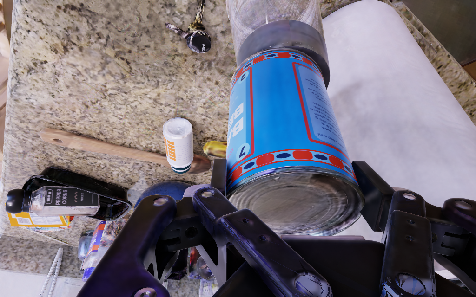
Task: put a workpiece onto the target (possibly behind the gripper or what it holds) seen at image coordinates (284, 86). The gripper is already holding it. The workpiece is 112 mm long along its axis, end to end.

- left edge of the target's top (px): (241, 93)
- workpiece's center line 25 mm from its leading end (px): (278, 110)
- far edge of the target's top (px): (288, 116)
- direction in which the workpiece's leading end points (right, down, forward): [0.02, -0.73, 0.68]
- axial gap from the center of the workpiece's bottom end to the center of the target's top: 5.0 mm
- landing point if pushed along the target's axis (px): (275, 87)
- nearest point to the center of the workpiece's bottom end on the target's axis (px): (285, 90)

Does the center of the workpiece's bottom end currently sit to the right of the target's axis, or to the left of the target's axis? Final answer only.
left

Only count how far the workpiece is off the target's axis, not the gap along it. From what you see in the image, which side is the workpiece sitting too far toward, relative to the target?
The left

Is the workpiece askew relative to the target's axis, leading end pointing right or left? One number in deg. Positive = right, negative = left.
0

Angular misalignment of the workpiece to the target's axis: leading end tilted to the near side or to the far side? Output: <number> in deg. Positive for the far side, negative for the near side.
6
